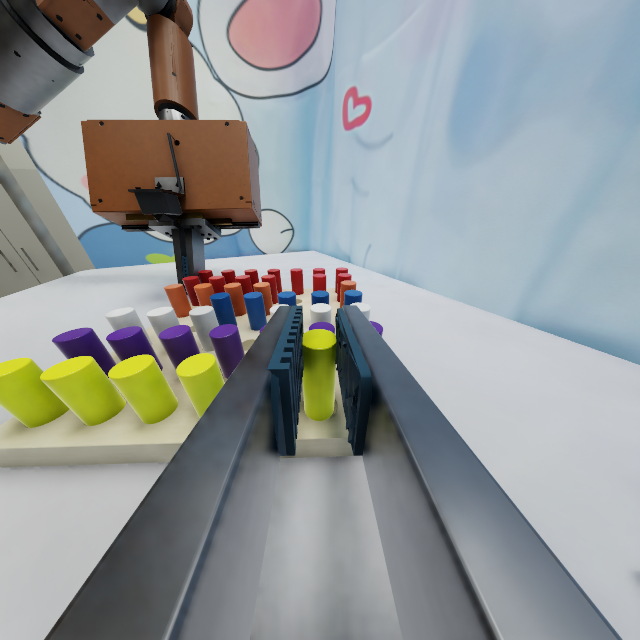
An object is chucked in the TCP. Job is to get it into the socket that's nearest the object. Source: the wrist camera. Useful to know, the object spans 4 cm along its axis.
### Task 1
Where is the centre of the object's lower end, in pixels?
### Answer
[319, 407]
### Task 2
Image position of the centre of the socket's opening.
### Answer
[323, 405]
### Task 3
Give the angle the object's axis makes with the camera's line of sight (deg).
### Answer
37.4°
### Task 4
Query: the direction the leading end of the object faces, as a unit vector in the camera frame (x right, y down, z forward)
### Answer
[0.00, 0.89, 0.46]
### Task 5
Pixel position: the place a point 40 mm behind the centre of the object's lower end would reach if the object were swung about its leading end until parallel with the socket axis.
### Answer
[317, 339]
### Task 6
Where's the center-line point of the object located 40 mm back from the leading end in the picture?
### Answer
[318, 338]
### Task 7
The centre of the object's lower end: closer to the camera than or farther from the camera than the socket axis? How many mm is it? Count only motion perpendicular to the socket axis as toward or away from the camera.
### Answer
Closer, 1.8 mm
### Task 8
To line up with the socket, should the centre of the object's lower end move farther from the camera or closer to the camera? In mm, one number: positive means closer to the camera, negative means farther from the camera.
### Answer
-1.8
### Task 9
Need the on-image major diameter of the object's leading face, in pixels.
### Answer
30 px
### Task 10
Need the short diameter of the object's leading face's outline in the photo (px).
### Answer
26 px
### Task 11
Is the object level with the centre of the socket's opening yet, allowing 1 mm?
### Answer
Yes
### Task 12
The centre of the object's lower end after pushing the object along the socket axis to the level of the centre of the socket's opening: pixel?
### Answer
[319, 408]
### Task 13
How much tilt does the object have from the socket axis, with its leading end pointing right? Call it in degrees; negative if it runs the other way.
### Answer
-0.6
